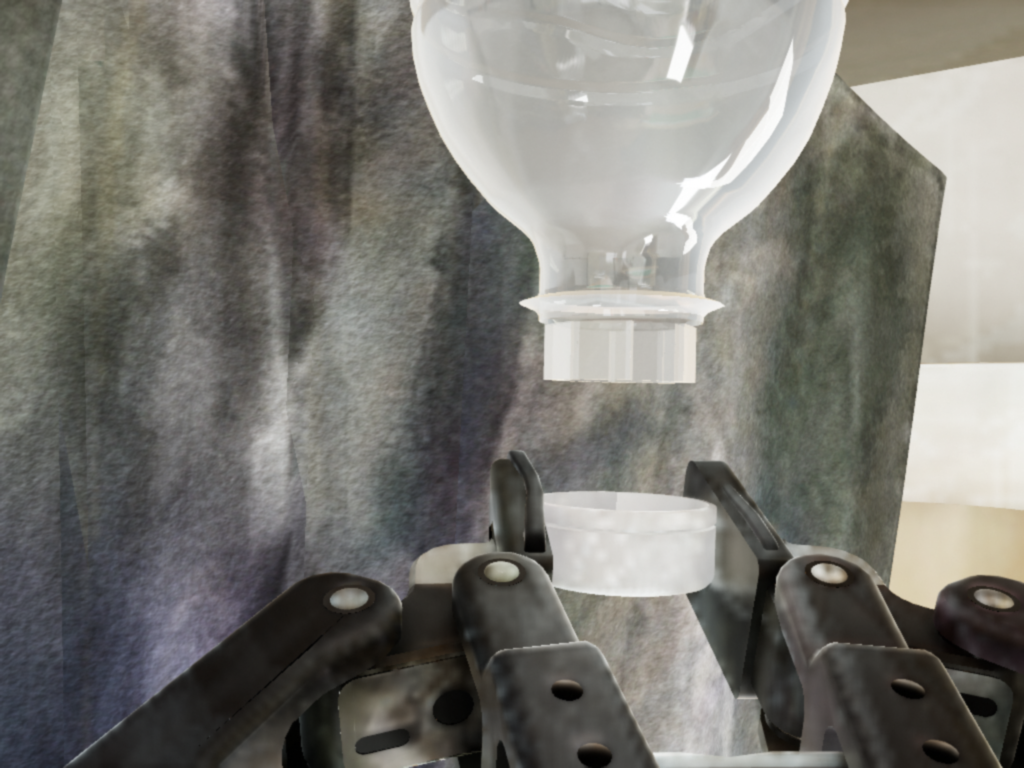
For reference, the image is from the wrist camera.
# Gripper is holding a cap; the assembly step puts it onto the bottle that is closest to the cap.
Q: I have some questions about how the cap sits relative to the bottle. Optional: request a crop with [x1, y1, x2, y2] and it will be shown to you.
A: [520, 340, 790, 610]
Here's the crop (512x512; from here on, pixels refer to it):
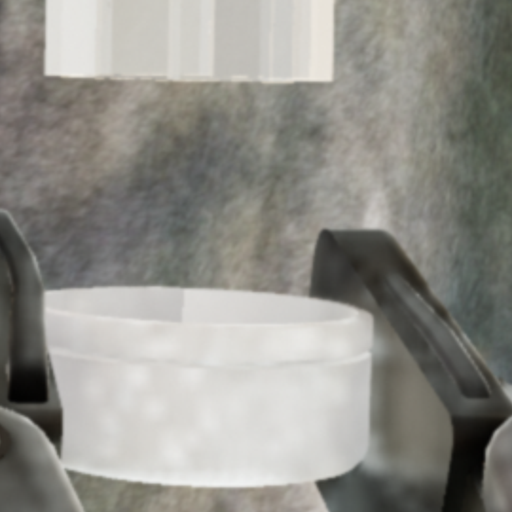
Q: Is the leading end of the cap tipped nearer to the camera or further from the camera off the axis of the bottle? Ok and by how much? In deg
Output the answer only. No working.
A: nearer, 1°
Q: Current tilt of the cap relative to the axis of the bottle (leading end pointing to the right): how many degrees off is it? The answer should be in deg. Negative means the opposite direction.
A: 0
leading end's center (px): (193, 304)
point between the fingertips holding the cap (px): (159, 327)
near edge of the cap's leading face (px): (193, 325)
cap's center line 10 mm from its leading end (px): (190, 428)
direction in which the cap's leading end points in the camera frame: [0.03, -1.00, 0.01]
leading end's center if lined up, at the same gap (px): (185, 304)
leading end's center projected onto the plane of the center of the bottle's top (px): (197, 78)
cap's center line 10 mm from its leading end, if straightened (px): (191, 428)
